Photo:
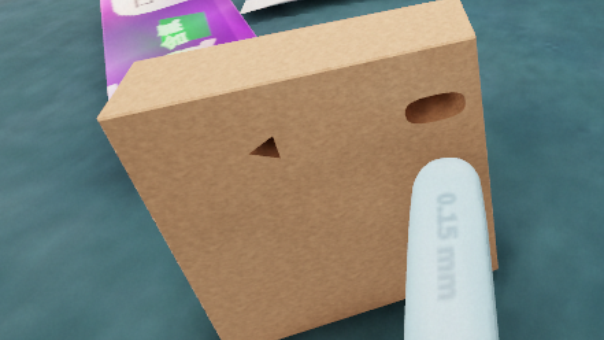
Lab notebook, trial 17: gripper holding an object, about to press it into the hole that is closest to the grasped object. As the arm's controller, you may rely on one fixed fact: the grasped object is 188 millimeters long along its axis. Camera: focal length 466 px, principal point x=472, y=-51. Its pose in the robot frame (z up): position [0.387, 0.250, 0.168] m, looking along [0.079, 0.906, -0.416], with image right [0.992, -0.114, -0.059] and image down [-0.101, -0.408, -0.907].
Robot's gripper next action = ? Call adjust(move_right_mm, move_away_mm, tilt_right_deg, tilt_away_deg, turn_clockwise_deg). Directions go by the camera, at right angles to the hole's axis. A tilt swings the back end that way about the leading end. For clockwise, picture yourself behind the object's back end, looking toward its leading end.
adjust(0.4, -0.6, 11, 1, 0)
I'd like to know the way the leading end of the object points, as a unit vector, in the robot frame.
[0.06, 1.00, 0.01]
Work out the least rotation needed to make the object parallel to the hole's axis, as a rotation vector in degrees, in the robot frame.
[0, 0, 11]
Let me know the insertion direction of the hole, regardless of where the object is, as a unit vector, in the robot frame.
[-0.13, 0.99, 0.00]
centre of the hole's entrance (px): x=435, y=108
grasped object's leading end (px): x=446, y=159
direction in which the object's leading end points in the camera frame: [-0.05, -0.42, 0.91]
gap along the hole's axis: 16.2 mm
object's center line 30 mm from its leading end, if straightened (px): x=481, y=298
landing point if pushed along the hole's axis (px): x=434, y=110
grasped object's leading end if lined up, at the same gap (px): x=448, y=157
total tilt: 11°
